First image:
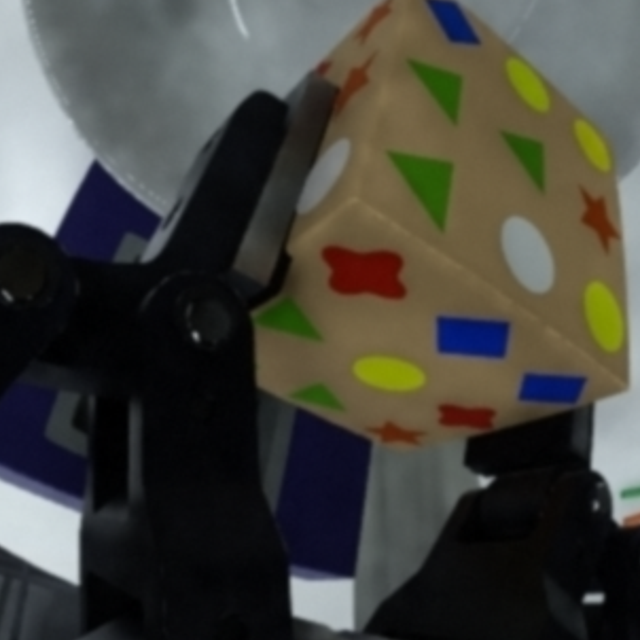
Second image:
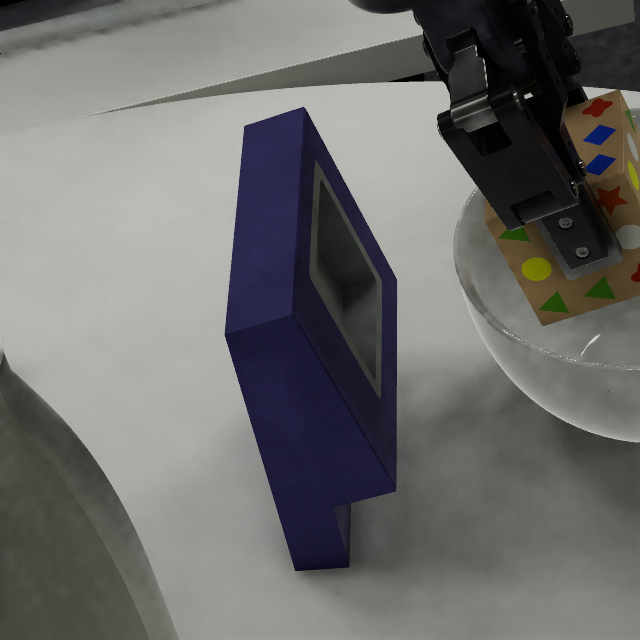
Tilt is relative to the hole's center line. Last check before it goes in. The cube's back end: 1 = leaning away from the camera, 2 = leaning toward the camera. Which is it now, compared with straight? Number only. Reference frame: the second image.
2
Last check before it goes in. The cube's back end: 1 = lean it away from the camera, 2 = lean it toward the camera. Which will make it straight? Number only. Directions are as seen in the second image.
1
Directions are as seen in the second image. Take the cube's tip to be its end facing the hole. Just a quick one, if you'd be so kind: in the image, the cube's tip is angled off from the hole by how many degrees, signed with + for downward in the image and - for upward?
+2°
